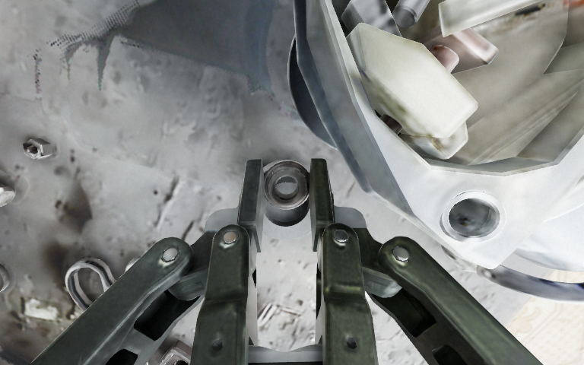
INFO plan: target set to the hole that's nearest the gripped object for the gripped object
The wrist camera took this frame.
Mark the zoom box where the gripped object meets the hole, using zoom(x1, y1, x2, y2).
zoom(230, 120, 370, 260)
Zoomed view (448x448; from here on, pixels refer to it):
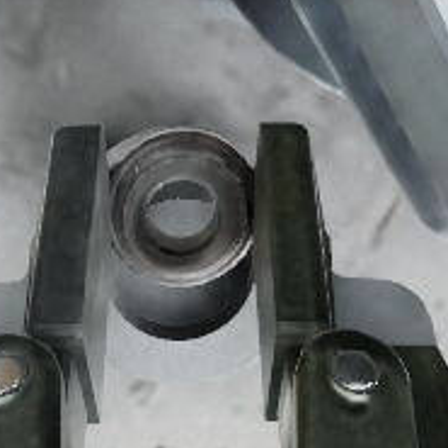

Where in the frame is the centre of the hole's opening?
(180, 271)

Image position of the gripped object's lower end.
(182, 203)

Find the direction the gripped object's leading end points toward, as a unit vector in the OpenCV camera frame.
[-0.02, -0.18, 0.98]

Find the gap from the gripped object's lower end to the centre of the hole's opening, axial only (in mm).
2.1 mm

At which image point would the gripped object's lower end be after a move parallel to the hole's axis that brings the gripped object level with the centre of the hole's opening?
(182, 200)

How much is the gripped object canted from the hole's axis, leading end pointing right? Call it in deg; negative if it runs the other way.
0.3

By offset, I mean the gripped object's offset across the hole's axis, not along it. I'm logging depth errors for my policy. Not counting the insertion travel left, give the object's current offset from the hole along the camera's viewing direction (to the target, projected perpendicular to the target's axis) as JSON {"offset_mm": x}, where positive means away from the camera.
{"offset_mm": -12.7}

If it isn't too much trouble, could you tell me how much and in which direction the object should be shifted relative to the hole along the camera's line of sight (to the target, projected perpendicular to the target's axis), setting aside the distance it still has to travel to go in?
12.7 mm away from the camera
